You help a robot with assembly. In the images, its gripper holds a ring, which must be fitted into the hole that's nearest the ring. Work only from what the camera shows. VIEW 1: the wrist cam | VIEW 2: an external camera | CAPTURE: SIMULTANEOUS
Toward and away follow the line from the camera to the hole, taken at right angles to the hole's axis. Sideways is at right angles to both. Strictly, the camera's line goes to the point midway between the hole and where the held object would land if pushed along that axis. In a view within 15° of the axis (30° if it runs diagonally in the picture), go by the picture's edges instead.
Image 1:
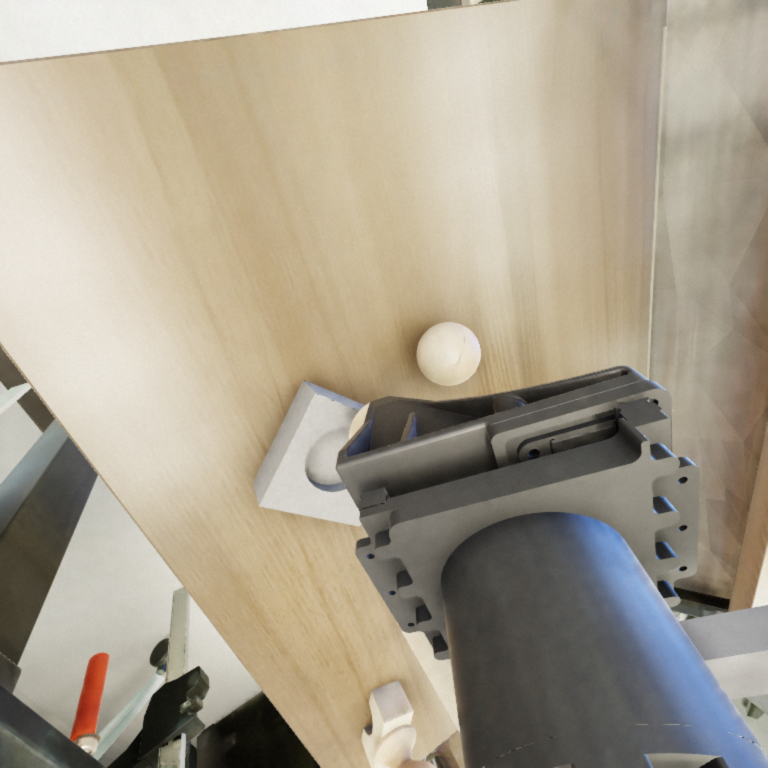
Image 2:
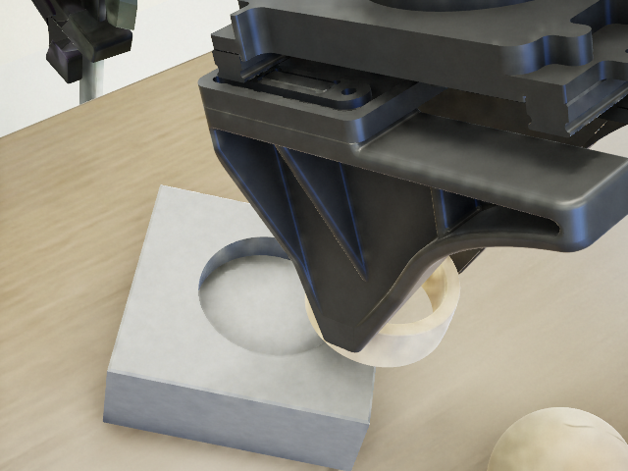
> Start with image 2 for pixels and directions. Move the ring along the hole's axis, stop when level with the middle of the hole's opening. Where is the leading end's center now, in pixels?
(365, 335)
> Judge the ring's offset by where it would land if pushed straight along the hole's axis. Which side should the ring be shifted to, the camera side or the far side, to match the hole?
The far side, 4.9 mm.
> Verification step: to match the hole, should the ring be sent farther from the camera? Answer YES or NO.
YES
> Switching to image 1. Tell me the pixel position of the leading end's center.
(381, 431)
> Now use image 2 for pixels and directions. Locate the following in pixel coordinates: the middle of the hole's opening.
(272, 294)
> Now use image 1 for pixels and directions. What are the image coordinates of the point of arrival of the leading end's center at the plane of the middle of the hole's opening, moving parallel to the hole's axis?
(372, 422)
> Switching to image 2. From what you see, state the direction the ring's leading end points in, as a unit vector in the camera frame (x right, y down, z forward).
[-0.18, 0.65, 0.74]
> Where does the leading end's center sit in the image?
(375, 307)
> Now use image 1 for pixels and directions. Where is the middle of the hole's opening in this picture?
(340, 460)
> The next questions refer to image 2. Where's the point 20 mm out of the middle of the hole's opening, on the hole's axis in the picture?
(283, 250)
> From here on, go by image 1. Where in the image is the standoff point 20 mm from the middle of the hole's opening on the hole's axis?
(352, 476)
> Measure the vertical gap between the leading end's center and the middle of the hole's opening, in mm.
13.6
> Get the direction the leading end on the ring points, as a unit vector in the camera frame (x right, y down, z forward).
[-0.43, -0.27, 0.86]
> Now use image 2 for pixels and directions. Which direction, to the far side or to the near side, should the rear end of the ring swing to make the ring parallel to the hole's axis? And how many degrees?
1° to the near side
